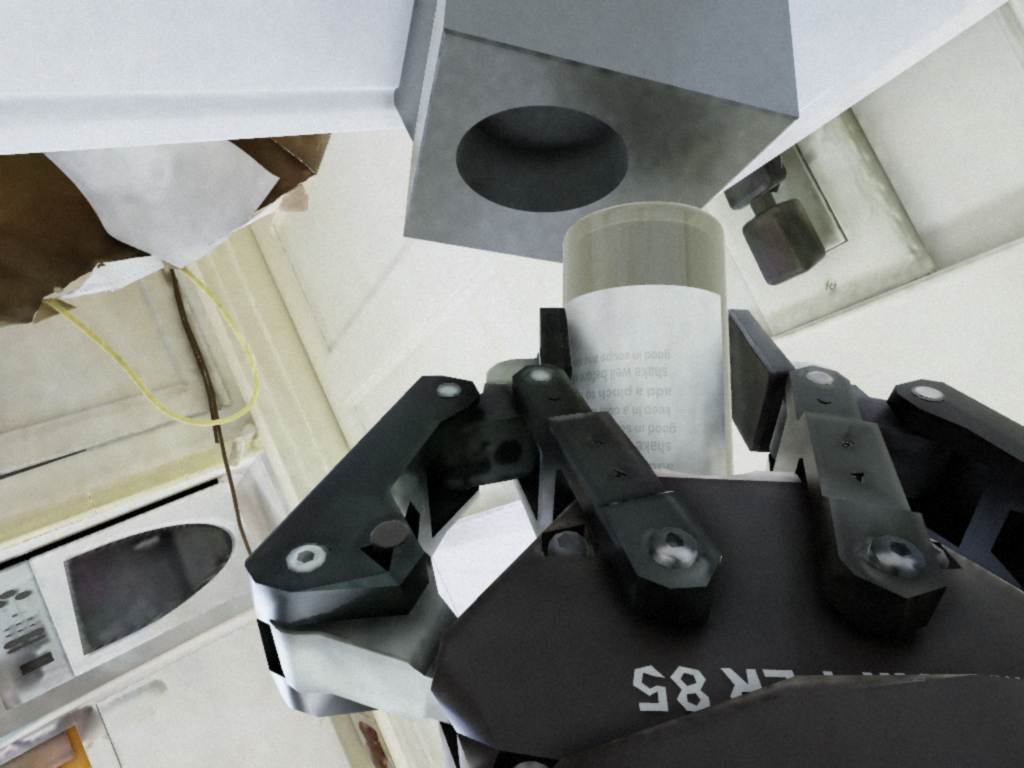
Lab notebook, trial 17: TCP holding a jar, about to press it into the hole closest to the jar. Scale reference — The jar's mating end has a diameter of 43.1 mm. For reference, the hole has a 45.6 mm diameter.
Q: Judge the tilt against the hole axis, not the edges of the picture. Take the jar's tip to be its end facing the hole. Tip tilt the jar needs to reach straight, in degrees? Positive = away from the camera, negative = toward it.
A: +5.8°
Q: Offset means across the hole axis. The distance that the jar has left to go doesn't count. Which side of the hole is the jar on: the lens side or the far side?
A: the far side
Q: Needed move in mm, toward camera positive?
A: 14 mm
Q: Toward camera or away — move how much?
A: 14 mm toward the camera.
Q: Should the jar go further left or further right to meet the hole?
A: left
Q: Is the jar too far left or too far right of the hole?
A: right
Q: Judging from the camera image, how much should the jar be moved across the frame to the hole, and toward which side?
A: 27 mm toward the left
